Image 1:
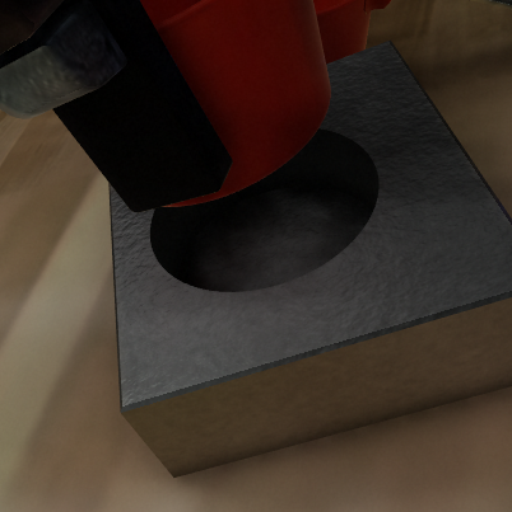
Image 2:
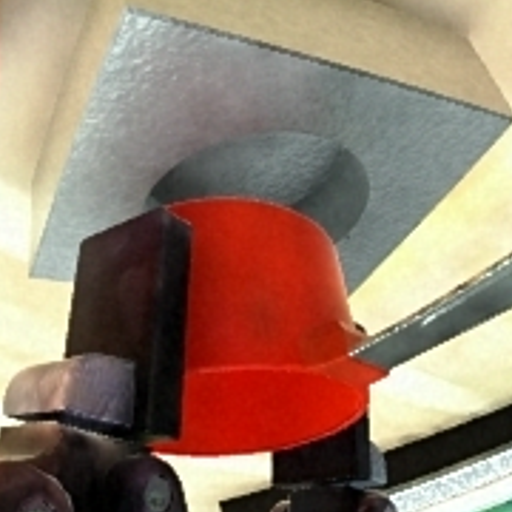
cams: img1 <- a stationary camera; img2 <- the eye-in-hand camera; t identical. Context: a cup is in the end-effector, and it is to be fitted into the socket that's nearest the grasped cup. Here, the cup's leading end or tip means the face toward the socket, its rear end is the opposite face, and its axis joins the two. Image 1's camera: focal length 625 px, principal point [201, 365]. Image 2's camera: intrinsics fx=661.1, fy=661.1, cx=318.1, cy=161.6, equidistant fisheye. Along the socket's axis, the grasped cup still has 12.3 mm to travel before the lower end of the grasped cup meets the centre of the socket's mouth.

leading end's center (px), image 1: [220, 137]
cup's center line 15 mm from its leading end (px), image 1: [195, 74]
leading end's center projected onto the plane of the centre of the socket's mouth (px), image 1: [235, 180]
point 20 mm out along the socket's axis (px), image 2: [275, 289]
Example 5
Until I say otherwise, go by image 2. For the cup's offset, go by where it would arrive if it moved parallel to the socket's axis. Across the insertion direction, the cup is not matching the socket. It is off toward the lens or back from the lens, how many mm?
Toward the lens, 2 mm.
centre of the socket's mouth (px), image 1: [258, 202]
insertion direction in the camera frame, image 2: [-0.24, -0.74, 0.63]
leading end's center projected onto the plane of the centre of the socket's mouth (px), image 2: [208, 218]
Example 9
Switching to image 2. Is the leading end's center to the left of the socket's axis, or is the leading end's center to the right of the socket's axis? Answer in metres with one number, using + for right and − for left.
-0.011
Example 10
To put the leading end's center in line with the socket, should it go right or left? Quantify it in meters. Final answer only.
0.011 m right
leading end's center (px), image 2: [217, 264]
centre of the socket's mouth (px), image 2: [257, 214]
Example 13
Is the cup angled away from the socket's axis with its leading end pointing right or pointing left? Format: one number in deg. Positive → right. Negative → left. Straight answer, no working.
6
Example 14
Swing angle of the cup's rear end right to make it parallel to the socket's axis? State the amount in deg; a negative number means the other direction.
6
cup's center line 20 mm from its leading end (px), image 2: [223, 349]
